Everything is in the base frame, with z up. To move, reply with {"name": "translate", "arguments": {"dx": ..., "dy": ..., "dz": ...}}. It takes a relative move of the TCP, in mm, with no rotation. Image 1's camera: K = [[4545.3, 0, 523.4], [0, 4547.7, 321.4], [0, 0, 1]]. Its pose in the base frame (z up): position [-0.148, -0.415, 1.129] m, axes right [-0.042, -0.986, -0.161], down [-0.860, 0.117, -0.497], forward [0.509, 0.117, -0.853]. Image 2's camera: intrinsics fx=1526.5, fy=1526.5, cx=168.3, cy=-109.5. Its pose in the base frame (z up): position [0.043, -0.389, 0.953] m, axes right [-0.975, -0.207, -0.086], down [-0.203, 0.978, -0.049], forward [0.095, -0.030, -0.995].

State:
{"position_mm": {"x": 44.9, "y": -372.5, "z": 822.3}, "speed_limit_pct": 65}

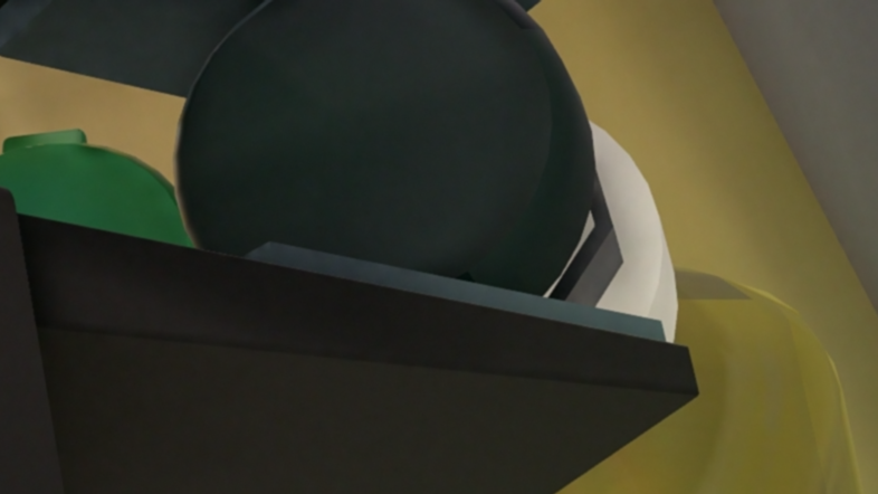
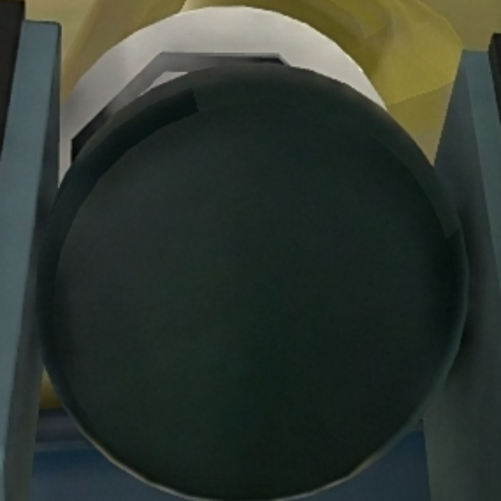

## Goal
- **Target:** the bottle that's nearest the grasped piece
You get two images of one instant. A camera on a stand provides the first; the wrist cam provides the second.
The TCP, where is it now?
{"x": 44.9, "y": -372.5, "z": 822.3}
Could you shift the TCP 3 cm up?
{"name": "translate", "arguments": {"dx": 0.0, "dy": 0.0, "dz": 30.0}}
